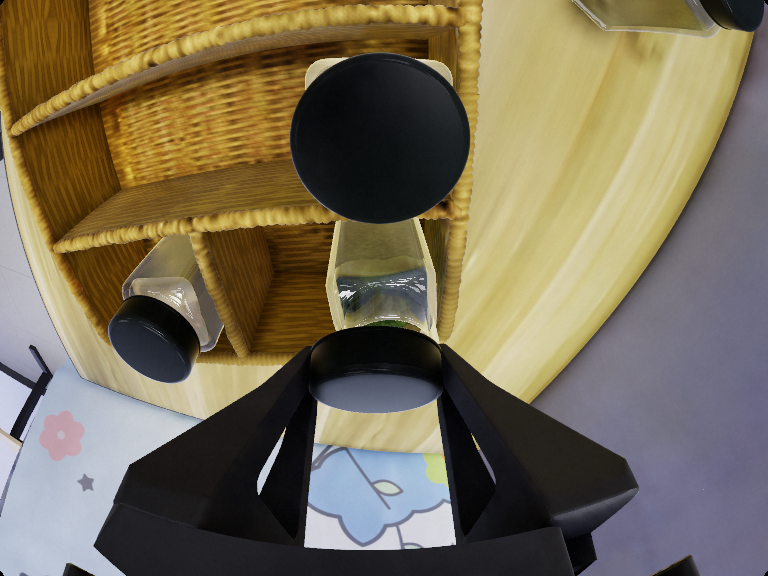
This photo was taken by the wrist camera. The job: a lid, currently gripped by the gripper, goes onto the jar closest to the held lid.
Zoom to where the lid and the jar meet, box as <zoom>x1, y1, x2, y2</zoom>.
<zoom>270, 240, 480, 450</zoom>
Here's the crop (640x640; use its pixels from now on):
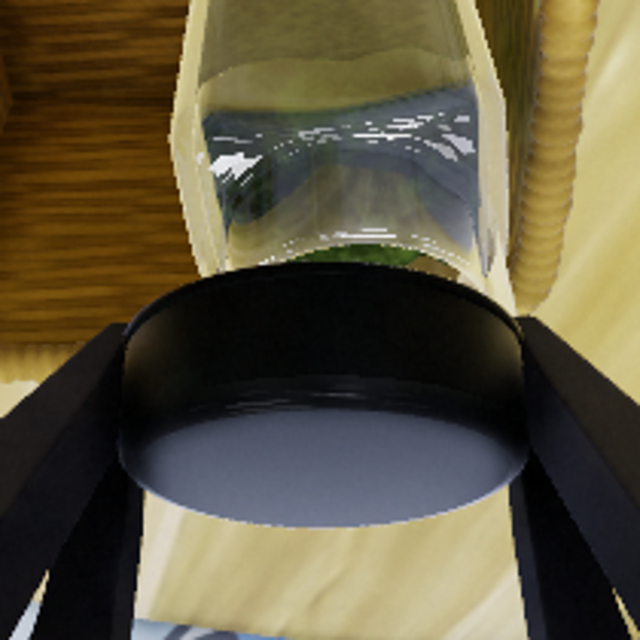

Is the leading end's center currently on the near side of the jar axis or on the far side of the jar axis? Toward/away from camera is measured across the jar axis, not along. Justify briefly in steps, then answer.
Leading end at (323, 360), jar at (357, 348)
Gap along the axis ≈ 5.9 mm
Pushed straight on, it lands at (322, 320)
Its miss has a component of 29.4 px to the near side
Scale that way ≈ 5.72 px/mm
Offset = 29.4 / 5.72 = 5.1 mm
Answer: near side

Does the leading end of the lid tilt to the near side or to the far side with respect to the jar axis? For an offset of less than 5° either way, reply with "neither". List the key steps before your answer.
If it were straight, the lid would be seen about 50° from end-on
It's seen about 65° from end-on
Its tail end leans 65 - 50 = 15° to the far side, so its leading end points to the near side
Answer: near side
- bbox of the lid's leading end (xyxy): [122, 258, 524, 431]
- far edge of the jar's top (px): (359, 441)
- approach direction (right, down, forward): [-0.04, -0.62, 0.79]
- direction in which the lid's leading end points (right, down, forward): [-0.02, -0.79, 0.61]
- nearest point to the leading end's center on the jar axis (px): (359, 388)
